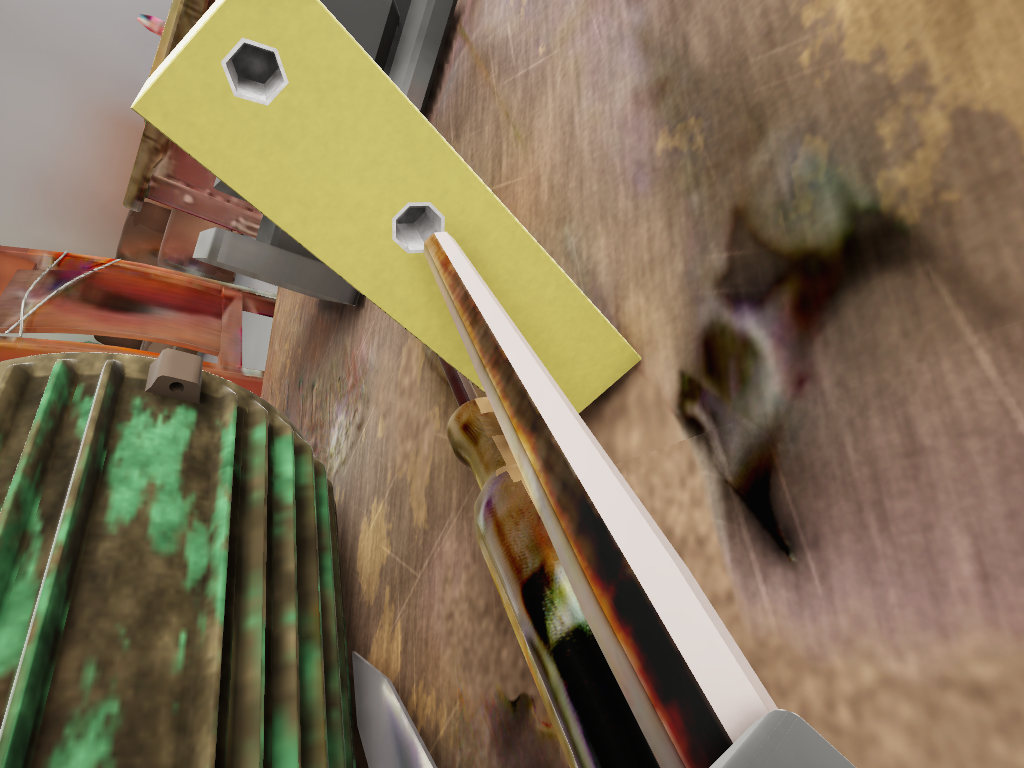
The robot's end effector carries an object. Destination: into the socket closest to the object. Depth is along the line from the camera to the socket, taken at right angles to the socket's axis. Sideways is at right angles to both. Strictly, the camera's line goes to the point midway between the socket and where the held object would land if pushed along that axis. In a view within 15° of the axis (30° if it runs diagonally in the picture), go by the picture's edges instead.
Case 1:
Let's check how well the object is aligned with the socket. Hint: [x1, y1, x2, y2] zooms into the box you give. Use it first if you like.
[320, 150, 590, 420]
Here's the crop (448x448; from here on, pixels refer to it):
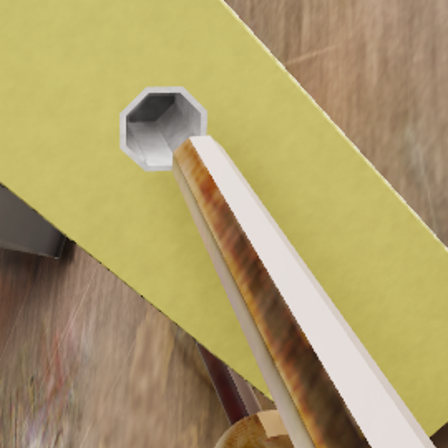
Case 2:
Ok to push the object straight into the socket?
No. Tilt the object's rear end 13° to the near side, pivoting on its leading end. Shift the object 1.7 mm left and 2.9 mm to the far side. Then slide it straight in.
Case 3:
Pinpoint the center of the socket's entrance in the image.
(163, 129)
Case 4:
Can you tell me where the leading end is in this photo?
(197, 158)
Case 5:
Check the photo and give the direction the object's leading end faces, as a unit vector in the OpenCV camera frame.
[-0.39, -0.69, 0.61]
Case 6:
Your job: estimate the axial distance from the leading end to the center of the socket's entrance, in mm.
17.2
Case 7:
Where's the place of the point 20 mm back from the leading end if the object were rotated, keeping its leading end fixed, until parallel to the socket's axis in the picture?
(245, 242)
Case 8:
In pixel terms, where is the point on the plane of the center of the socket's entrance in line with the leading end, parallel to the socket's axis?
(164, 102)
